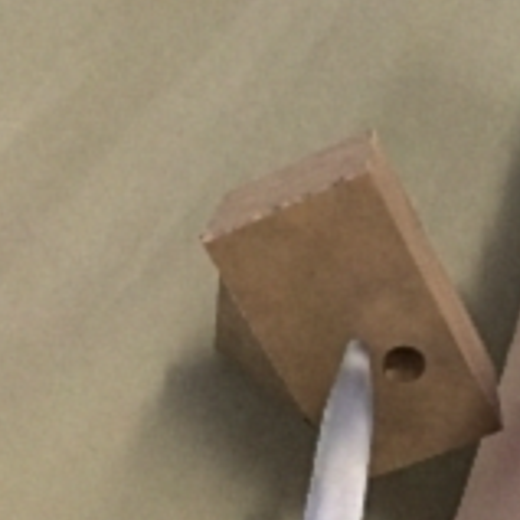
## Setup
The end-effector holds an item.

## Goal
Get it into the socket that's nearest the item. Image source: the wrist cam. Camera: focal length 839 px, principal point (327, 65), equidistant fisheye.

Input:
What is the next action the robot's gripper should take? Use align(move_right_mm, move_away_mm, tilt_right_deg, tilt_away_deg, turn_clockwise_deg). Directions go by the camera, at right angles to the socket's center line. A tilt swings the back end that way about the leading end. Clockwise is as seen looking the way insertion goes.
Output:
align(7.0, 3.1, 1, -7, 0)
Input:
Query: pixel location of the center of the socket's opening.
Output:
(403, 364)
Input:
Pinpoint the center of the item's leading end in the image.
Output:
(357, 348)
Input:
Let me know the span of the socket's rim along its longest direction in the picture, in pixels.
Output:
45
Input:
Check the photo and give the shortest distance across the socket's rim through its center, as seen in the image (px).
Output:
37
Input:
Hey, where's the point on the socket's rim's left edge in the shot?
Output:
(381, 363)
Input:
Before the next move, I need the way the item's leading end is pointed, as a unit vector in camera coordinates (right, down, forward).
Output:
[0.11, -0.33, 0.94]
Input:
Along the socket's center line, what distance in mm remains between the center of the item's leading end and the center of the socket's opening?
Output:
1.1 mm
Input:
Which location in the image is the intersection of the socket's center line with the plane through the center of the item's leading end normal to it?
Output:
(403, 368)
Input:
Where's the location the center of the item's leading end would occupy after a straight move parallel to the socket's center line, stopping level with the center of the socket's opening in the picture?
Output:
(358, 344)
